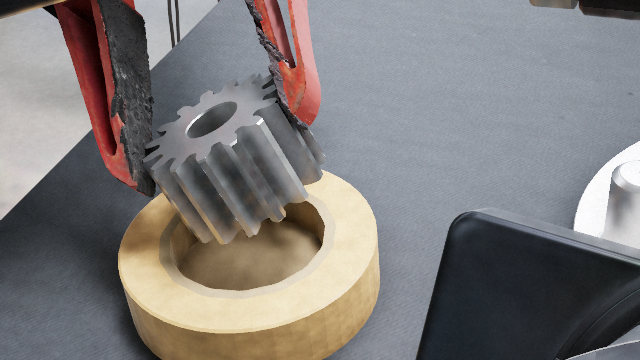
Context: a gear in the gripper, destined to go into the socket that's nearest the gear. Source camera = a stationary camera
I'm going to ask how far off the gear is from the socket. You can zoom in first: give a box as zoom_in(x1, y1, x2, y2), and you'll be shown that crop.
zoom_in(100, 40, 420, 360)
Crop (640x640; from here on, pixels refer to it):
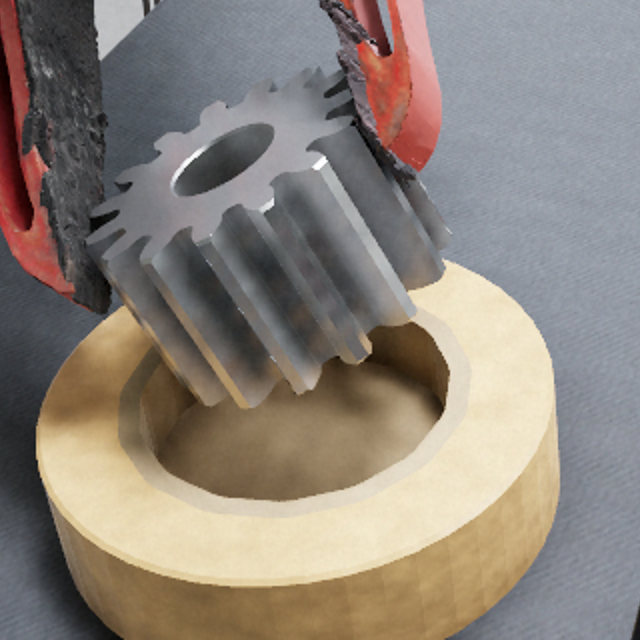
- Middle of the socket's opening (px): (294, 391)
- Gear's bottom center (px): (315, 305)
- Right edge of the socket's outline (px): (448, 364)
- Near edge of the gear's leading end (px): (321, 386)
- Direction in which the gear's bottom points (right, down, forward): [0.45, 0.76, 0.47]
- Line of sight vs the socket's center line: 50.3°
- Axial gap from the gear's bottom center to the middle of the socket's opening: 12 mm
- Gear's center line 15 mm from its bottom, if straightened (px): (301, 215)
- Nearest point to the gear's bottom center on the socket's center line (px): (282, 326)
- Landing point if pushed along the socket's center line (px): (326, 369)
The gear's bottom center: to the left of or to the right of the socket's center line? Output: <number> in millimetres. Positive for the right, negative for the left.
5
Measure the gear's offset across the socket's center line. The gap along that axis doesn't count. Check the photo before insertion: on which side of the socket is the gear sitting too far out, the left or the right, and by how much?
The right, 5 mm
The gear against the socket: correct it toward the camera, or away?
toward the camera
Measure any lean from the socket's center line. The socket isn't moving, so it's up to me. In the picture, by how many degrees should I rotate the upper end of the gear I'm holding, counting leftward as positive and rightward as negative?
-20.8°
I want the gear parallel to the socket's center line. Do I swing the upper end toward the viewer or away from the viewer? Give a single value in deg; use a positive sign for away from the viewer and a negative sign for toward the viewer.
-8.9
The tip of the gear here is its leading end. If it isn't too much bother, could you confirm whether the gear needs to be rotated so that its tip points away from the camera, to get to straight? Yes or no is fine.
Yes
